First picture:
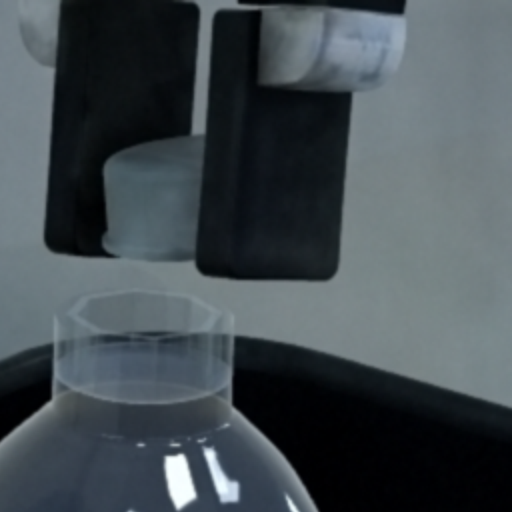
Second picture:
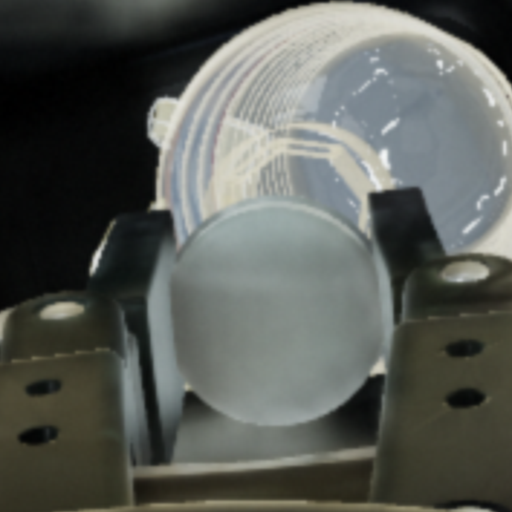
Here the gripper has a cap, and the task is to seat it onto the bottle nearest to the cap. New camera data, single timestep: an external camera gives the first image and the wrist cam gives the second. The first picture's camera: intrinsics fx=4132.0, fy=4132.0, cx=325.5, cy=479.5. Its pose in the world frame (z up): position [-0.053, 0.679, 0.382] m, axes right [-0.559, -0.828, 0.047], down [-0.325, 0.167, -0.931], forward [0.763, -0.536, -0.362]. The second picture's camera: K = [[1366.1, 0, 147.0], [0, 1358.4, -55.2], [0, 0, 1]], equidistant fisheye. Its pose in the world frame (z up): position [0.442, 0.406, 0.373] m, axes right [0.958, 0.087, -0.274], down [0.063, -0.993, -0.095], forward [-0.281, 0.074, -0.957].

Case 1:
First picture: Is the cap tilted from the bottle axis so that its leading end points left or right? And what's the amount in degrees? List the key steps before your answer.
Leading end at (206, 237)
10 mm back along its center line: (199, 167)
If it were straight, that would be at (208, 169)
The difference has a component of 9.5 px left
At about 7.12 px/mm, that's 9.5 / 7.12 = 1.3 mm
Its rear end leans asin(1.3 / 10) = 7° that way, so its leading end points right
Answer: 7 degrees right

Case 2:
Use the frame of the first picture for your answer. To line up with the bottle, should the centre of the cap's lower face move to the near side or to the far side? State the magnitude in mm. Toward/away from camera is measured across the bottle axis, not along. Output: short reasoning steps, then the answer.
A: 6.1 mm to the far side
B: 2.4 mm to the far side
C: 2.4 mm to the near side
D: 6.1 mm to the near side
Leading end at (206, 237), bottle at (144, 313)
Gap along the axis ≈ 9.7 mm
Pushed straight on, it lands at (203, 301)
Its miss has a component of 14.1 px to the far side
Scale that way ≈ 2.3 px/mm
Offset = 14.1 / 2.3 = 6.1 mm
Answer: D

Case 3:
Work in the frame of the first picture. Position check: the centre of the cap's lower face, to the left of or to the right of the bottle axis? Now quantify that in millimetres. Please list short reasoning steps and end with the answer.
Leading end at (206, 237), bottle at (144, 313)
Gap along the axis ≈ 9.7 mm
Pushed straight on, it lands at (203, 301)
Its miss has a component of 58.4 px right
Scale that way ≈ 7.07 px/mm
Offset = 58.4 / 7.07 = 8.3 mm
Answer: 8.3 mm right

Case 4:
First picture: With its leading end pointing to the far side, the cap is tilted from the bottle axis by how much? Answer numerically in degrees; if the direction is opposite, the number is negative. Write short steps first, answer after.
If it were straight, the cap would be seen about 72° from end-on
It's seen about 77° from end-on
Its rear end leans 77 - 72 = 5° to the far side, so its leading end points to the near side
Answer: -5
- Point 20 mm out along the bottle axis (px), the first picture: (149, 177)
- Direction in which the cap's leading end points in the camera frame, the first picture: [0.09, 0.96, 0.28]
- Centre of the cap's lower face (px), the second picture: (277, 306)
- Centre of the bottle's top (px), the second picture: (292, 220)
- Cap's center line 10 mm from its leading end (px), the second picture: (275, 316)
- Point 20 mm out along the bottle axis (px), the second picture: (264, 237)
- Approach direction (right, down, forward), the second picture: [0.27, 0.10, 0.96]
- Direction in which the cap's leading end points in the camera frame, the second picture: [0.12, 0.15, 0.98]
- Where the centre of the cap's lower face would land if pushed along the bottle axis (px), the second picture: (290, 295)
